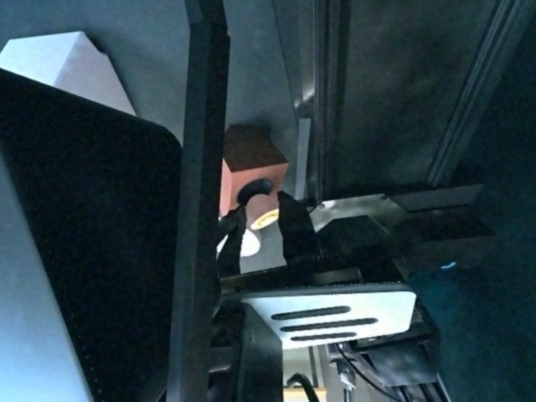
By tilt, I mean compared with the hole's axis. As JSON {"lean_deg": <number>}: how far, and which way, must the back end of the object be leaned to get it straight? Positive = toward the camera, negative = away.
{"lean_deg": 9}
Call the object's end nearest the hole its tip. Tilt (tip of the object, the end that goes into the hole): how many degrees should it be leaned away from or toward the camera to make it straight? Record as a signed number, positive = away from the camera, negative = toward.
9°
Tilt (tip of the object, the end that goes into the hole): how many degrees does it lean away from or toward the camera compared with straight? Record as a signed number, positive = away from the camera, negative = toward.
-9°
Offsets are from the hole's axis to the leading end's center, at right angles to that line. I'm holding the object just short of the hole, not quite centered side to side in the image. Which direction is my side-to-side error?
Leftward.
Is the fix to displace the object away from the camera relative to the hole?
No
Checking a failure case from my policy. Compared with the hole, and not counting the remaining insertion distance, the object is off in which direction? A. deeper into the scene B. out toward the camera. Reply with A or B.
A
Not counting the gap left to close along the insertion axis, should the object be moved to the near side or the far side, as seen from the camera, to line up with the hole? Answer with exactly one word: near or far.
near
